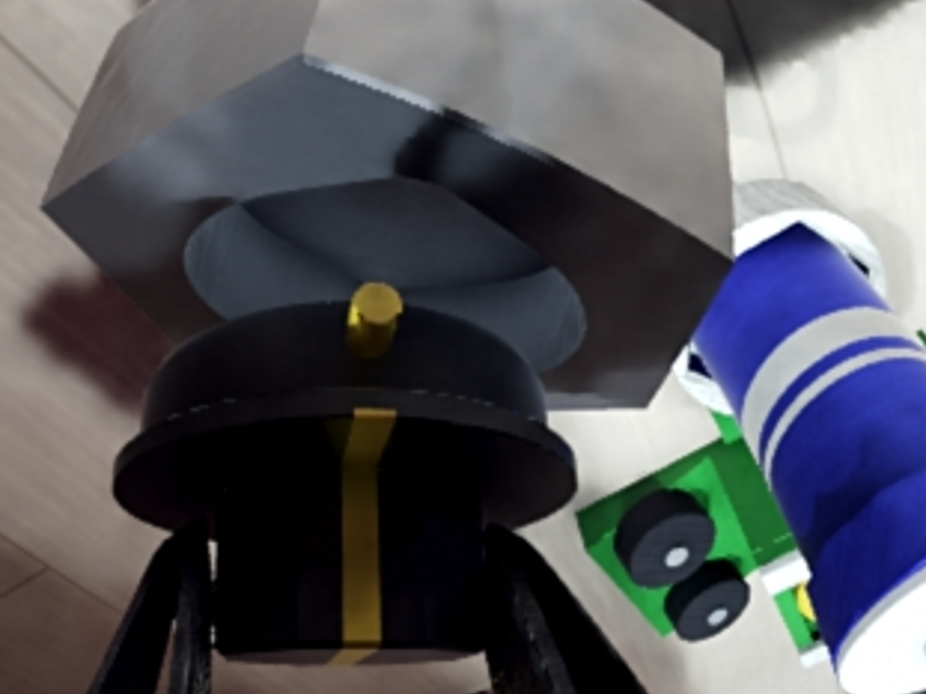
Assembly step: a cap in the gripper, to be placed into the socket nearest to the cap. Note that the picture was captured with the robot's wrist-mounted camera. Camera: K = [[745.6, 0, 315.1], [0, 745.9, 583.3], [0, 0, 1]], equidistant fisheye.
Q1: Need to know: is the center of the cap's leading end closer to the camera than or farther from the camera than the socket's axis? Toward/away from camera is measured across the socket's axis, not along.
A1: Closer
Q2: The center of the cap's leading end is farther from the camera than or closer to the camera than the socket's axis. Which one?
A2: Closer
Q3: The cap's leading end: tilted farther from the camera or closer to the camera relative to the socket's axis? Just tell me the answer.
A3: Farther
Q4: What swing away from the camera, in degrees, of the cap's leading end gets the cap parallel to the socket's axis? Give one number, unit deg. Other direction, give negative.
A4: -6
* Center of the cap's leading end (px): (343, 395)
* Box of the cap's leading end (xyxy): [150, 297, 535, 457]
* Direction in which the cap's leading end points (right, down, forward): [0.00, -0.99, 0.16]
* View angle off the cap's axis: 66 degrees
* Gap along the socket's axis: 23.1 mm
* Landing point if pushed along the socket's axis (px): (367, 282)
